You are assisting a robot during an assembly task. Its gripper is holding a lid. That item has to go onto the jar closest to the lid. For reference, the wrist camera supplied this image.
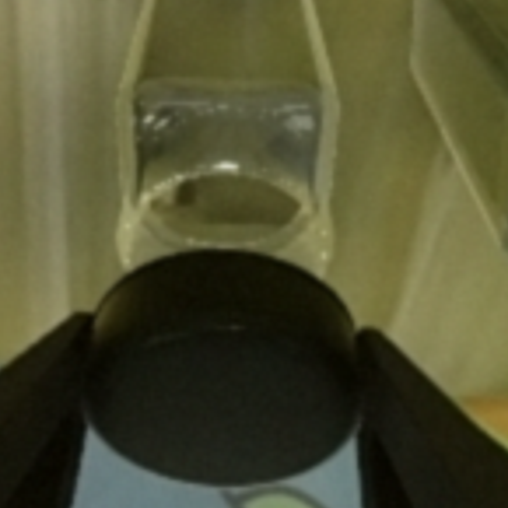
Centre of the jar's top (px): [224, 249]
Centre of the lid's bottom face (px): [223, 341]
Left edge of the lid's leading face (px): [92, 337]
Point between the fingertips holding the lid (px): [224, 349]
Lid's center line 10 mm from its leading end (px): [221, 396]
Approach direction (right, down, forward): [0.02, -0.52, 0.85]
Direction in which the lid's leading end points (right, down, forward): [0.04, -0.54, 0.84]
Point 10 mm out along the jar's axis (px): [224, 294]
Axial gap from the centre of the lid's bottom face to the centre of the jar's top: 11.2 mm
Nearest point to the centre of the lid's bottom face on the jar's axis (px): [224, 300]
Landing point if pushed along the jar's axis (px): [223, 290]
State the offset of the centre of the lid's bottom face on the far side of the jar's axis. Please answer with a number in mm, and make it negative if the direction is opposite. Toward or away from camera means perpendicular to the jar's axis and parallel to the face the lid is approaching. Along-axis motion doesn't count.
9.9
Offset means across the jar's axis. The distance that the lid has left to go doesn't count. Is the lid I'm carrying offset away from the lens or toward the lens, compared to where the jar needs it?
It's offset away from the lens.
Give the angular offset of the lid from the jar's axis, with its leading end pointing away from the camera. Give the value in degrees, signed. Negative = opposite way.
-1
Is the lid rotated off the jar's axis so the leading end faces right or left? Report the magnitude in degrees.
1 degree right
